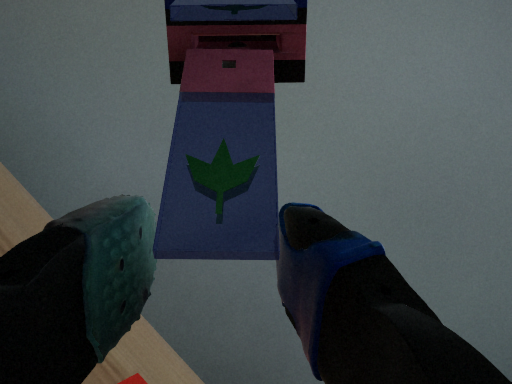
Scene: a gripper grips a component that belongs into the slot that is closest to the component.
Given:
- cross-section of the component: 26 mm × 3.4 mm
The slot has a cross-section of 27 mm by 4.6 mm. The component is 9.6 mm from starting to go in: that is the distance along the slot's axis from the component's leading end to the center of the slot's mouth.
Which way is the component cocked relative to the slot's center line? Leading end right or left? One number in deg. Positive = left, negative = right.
-1
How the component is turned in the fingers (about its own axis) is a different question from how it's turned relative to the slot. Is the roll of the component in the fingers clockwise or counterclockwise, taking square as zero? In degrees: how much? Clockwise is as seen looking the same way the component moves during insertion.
0 degrees
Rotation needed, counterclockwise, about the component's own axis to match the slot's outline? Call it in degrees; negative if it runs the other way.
0
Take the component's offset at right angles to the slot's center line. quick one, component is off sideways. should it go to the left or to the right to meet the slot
to the right
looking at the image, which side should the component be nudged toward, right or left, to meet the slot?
right
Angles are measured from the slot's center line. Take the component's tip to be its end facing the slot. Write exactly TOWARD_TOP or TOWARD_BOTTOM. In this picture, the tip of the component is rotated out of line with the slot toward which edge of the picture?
TOWARD_TOP
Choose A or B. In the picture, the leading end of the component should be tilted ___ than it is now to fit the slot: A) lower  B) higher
A
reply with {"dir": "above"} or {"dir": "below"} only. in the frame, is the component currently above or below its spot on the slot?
{"dir": "below"}
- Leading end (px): (230, 53)
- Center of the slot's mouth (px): (237, 42)
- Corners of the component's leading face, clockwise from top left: (186, 48), (273, 49), (272, 59), (187, 58)
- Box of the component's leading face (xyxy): [186, 48, 273, 59]
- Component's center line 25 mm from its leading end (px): (226, 103)
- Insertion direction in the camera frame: [-0.02, -0.43, 0.90]
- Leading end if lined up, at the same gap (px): (237, 48)
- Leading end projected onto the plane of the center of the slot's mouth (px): (230, 47)
